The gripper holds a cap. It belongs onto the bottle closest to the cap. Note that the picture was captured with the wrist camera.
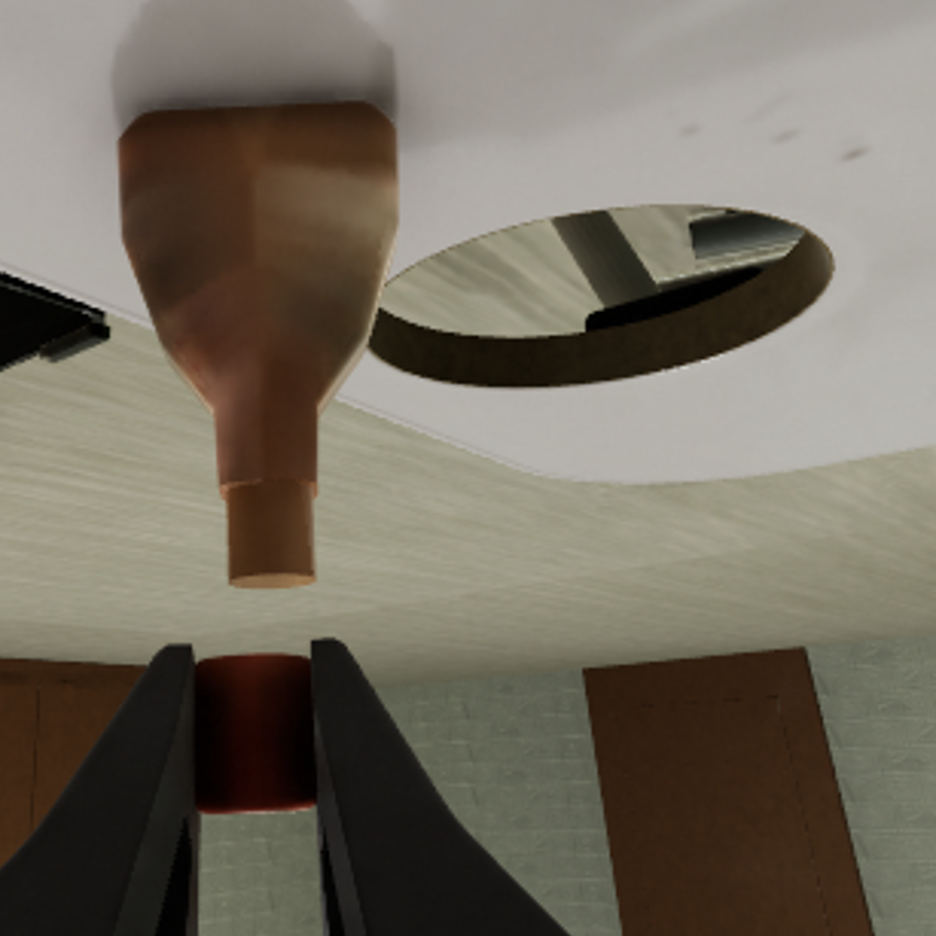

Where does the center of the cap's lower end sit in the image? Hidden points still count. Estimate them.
(252, 659)
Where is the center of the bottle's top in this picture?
(272, 582)
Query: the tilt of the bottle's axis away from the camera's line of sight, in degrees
81°
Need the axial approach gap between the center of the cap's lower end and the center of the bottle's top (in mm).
7.6 mm
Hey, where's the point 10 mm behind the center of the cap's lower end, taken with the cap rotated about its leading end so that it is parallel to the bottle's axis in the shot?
(255, 771)
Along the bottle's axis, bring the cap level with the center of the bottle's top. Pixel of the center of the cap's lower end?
(250, 579)
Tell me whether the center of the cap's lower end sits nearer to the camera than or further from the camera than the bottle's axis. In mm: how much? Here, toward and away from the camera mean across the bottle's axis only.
nearer, 1.7 mm
